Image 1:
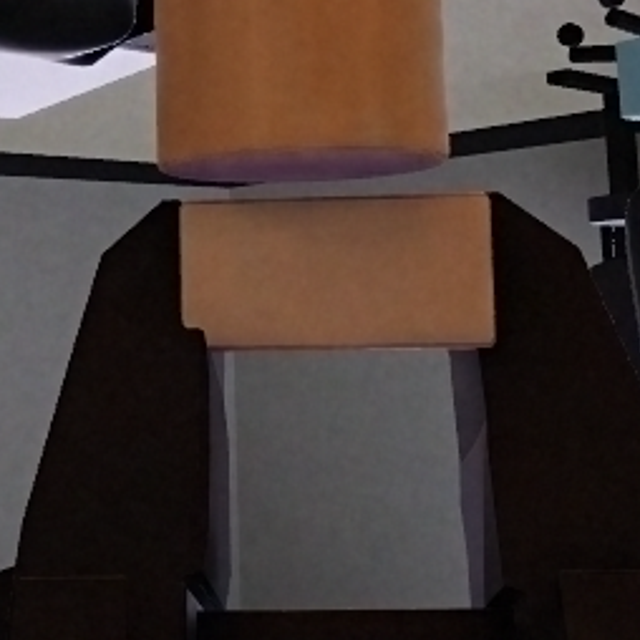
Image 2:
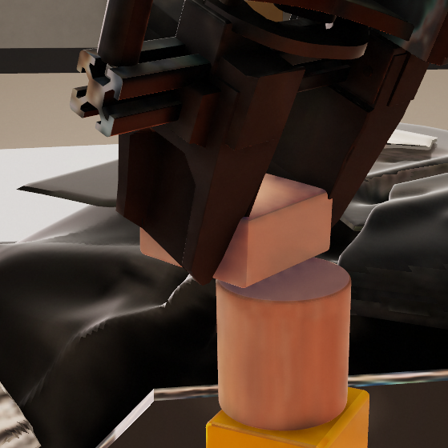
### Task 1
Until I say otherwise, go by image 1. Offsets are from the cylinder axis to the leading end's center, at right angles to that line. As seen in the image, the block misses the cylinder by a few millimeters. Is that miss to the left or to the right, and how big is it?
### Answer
To the right, 3.0 mm

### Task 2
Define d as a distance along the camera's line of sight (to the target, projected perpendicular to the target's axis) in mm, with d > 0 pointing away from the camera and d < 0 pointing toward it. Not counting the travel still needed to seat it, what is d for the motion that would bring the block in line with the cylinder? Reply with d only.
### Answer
-10.8

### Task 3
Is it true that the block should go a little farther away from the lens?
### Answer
No

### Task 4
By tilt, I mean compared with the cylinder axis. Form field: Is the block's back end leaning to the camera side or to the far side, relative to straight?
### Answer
The back end leans 2.6° to the camera side.
